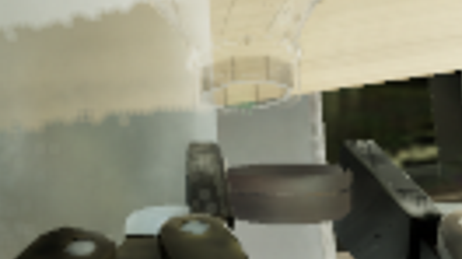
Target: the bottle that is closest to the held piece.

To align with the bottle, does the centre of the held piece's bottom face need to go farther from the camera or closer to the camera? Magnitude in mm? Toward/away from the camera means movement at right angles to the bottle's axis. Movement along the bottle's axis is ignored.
Can't tell exactly from this view: somewhere between 2.0 mm closer and 9.0 mm farther. A closer look or another angle would help.
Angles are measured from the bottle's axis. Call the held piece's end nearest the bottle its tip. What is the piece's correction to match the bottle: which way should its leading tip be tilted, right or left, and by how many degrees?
Left, 4 degrees
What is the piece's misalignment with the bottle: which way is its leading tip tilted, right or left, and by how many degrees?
Right, 4 degrees
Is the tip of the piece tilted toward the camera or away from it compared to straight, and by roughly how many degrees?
Toward the camera, 19°
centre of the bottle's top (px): (246, 96)
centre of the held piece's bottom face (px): (285, 169)
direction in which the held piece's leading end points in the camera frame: [-0.03, -1.00, -0.08]
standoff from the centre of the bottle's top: 18.8 mm
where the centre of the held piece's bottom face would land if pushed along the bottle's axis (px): (277, 84)
